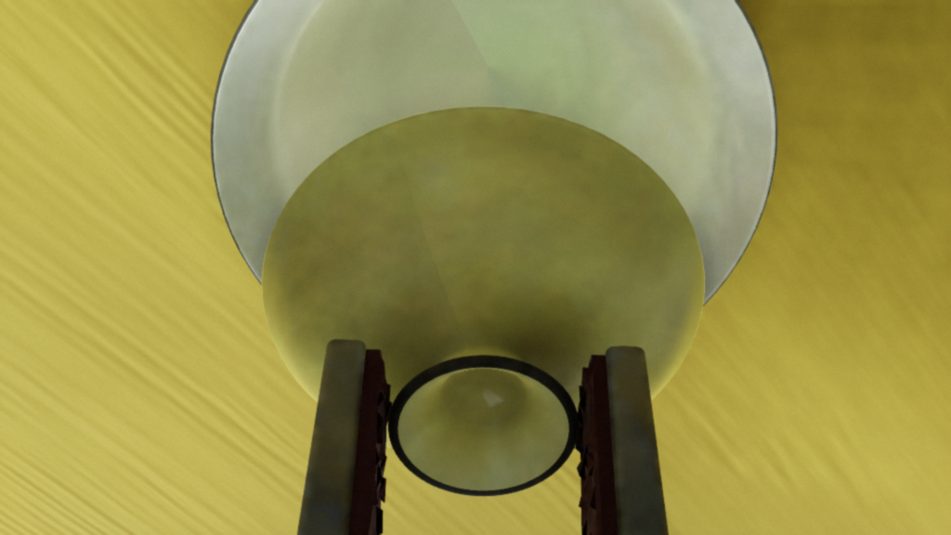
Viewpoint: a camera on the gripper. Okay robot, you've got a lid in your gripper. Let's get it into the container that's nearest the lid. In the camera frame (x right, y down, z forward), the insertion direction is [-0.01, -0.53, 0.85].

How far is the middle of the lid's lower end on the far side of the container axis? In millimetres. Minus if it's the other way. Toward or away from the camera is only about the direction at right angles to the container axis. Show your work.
Leading end at (482, 302), container at (494, 173)
Gap along the axis ≈ 2.4 mm
Pushed straight in, it lands at (482, 294)
Its miss has a component of 120.2 px further from the camera
Scale that way ≈ 5.19 px/mm
Offset = 120.2 / 5.19 = 23.2 mm
Answer: 23.2

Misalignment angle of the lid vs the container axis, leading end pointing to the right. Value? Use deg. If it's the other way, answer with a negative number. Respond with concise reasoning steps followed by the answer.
Leading end at (482, 302)
30 mm back along its center line: (483, 427)
If it were straight, that would be at (486, 417)
The difference has a component of 3.7 px to the left
At about 6.86 px/mm, that's 3.7 / 6.86 = 0.5 mm
Its back end leans asin(0.5 / 30) = 1° that way, so its leading end points to the right
Answer: 1

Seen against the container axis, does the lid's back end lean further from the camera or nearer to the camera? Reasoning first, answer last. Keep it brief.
Leading end at (482, 302)
30 mm back along its center line: (483, 427)
If it were straight, that would be at (486, 417)
The difference has a component of 9.7 px further from the camera
At about 5.27 px/mm, that's 9.7 / 5.27 = 1.8 mm
Its back end leans asin(1.8 / 30) = 3° that way, so its leading end points nearer to the camera
Answer: further
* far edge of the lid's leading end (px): (491, 456)
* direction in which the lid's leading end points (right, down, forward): [0.00, -0.58, 0.82]
